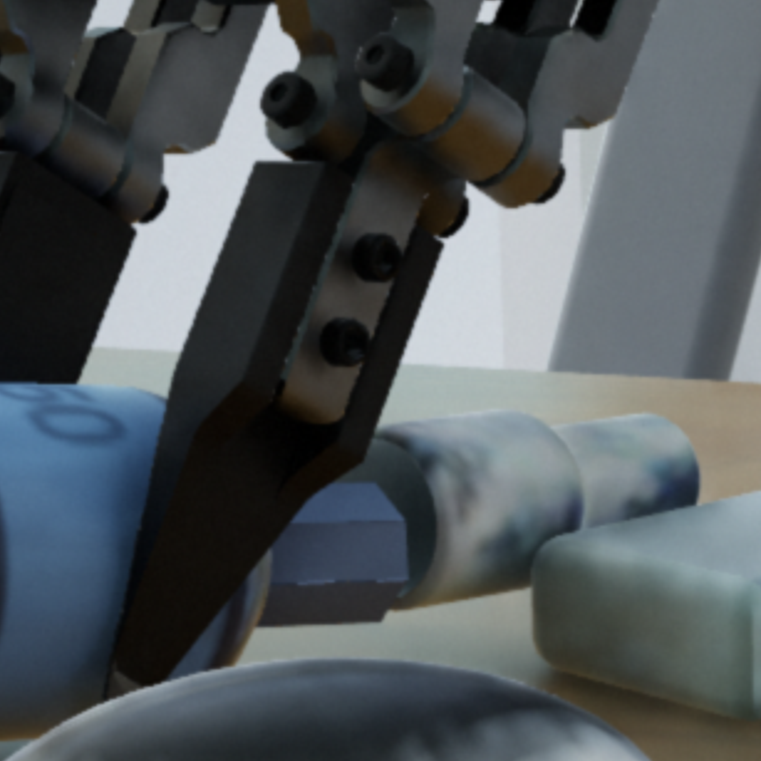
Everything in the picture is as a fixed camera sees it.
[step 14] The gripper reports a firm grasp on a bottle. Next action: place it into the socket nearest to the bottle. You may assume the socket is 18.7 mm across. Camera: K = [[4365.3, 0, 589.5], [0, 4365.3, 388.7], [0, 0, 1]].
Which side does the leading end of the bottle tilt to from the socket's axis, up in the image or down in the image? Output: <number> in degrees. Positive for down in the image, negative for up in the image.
6
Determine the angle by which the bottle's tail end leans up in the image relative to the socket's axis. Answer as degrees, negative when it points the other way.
6
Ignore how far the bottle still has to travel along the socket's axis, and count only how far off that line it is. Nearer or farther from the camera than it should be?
nearer
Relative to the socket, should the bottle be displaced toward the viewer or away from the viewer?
Away from the viewer
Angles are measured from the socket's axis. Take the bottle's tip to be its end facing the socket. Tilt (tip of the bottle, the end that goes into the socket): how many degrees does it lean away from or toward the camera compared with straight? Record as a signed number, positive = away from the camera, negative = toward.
2°
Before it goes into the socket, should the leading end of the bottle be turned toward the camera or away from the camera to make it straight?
toward
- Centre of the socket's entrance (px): (380, 519)
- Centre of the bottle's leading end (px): (357, 553)
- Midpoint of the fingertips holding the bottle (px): (2, 687)
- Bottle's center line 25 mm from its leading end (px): (199, 557)
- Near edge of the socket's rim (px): (435, 510)
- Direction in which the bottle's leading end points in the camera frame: [0.67, 0.01, 0.74]
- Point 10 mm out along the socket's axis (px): (319, 529)
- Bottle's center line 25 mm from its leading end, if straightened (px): (198, 579)
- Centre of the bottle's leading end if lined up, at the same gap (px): (333, 526)
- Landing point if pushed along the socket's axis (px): (403, 545)
